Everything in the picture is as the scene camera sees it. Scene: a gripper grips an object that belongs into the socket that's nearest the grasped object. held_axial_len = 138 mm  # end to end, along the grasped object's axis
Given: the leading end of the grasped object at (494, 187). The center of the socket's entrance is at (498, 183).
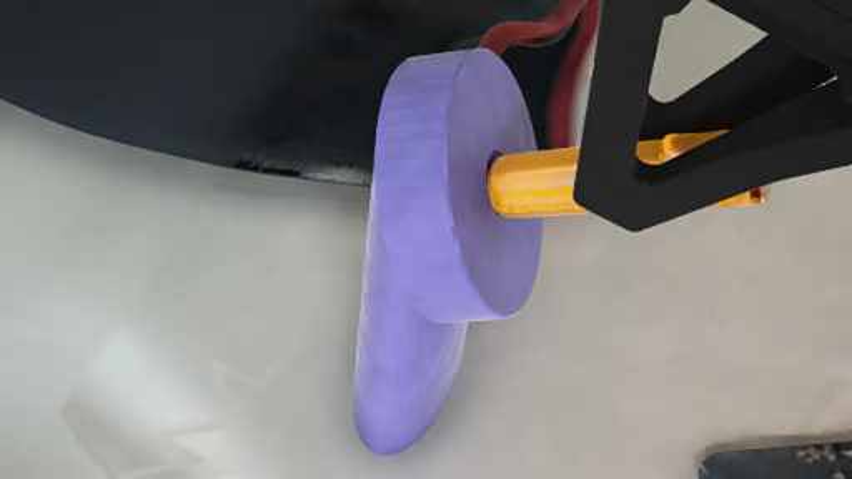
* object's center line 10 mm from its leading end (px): (542, 183)
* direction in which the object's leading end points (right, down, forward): [-0.92, 0.07, 0.38]
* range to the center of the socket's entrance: 31.2 cm
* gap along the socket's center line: 0.8 mm
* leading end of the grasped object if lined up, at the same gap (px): (502, 182)
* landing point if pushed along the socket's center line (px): (491, 188)
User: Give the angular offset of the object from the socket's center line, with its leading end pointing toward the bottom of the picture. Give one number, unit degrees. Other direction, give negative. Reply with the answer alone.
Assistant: -1
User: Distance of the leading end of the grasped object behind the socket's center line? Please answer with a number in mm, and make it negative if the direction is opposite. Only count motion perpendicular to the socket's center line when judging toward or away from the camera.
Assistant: -4.6
